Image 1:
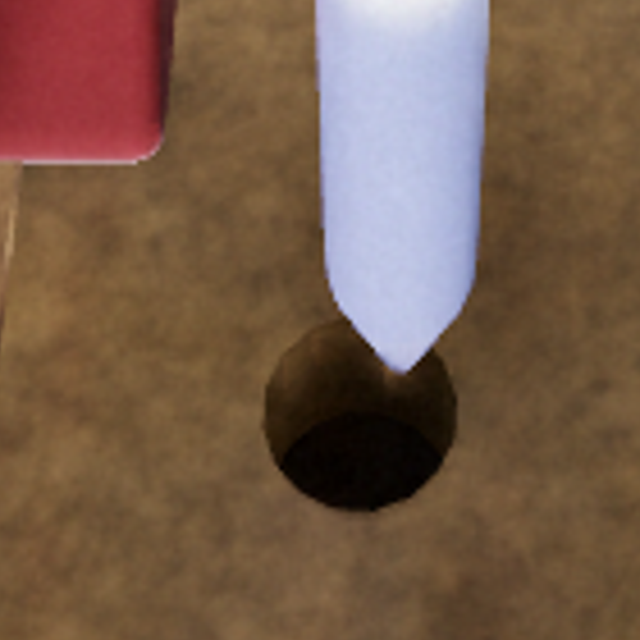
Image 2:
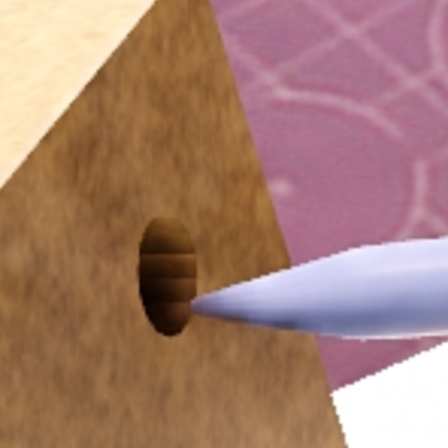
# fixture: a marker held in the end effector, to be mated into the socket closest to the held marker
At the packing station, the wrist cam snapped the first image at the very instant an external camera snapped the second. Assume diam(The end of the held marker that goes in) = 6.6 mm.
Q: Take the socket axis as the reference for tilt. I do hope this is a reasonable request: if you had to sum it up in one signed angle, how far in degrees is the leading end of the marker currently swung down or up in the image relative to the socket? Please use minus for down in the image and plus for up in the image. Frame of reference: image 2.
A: -3°

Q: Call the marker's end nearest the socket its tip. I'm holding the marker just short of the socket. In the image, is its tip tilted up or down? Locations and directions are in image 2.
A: Down

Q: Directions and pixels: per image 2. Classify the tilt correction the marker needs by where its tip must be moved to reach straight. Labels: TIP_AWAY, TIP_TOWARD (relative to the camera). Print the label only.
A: TIP_TOWARD

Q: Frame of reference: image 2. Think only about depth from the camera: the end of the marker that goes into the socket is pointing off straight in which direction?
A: Away from the camera

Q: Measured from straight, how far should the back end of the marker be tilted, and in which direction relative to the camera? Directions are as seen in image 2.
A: 2°, away from the camera

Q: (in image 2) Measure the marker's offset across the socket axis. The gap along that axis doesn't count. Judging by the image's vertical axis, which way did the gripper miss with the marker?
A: Down

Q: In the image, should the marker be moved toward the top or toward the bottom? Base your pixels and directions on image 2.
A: Top

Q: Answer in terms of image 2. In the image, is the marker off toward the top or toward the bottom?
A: Bottom
